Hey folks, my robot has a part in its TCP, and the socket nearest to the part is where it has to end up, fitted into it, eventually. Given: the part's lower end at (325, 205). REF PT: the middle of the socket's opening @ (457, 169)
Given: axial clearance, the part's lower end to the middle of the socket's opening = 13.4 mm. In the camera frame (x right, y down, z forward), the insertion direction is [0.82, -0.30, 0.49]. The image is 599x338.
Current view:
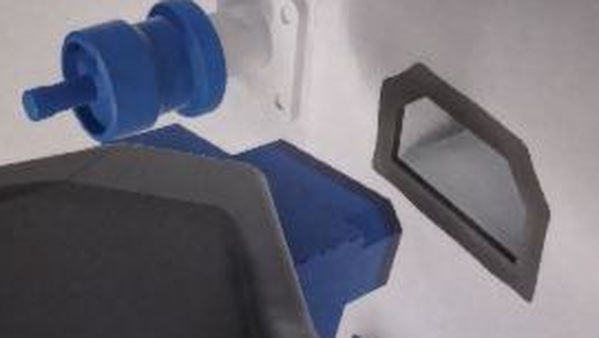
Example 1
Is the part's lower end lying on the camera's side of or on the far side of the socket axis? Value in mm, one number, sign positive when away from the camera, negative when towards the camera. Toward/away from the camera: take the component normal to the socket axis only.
+2.4
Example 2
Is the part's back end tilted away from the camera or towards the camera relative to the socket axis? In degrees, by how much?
towards, 20°
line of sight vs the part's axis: 41°
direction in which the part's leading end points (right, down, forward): [0.62, -0.21, 0.76]
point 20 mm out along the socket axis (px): (282, 240)
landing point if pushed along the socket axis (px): (437, 160)
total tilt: 20°
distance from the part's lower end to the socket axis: 2.8 mm
